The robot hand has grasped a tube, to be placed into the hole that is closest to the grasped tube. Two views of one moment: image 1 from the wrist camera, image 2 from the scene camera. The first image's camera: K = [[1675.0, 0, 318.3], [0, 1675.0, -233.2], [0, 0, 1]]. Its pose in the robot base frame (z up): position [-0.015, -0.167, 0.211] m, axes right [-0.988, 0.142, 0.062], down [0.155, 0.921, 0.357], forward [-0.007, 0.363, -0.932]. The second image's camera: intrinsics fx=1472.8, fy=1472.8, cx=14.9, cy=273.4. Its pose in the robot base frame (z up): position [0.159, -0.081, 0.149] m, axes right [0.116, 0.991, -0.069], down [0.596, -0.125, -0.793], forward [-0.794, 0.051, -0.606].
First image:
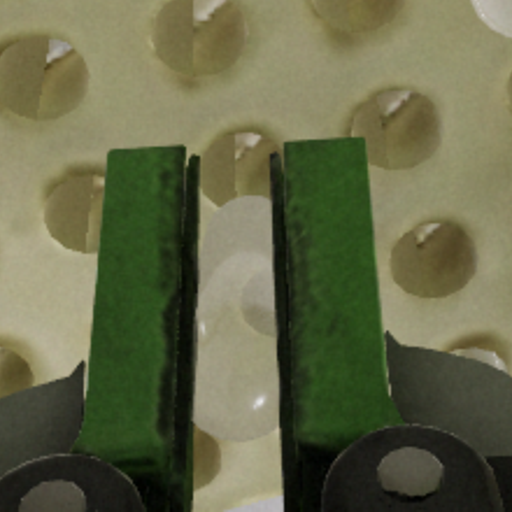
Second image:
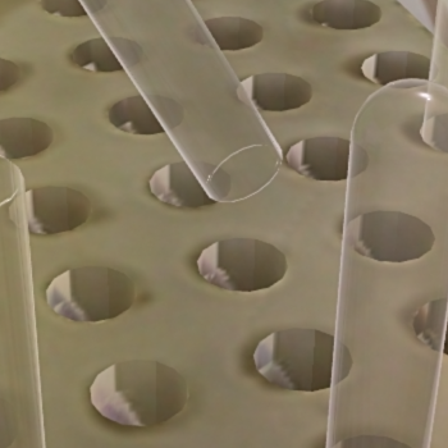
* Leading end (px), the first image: (250, 242)
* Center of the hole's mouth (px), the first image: (243, 172)
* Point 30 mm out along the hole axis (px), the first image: (249, 325)
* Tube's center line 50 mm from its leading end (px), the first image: (243, 327)
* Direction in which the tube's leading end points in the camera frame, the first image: [-0.03, 0.12, 0.99]
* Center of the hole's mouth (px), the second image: (242, 264)
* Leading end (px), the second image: (244, 173)
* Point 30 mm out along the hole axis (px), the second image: (248, 73)
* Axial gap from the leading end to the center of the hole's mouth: 0.0146 m
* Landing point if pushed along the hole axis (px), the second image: (241, 261)
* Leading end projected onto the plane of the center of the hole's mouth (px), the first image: (247, 172)
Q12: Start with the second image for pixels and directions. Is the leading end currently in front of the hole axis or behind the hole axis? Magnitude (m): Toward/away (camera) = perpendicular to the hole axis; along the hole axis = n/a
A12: Behind, 0.0005 m
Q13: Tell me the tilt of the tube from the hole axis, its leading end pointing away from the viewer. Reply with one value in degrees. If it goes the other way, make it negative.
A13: 5
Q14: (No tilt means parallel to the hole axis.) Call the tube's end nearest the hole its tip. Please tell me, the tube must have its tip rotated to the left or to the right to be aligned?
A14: To the left.
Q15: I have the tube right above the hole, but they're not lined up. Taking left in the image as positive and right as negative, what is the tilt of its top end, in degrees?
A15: 28°
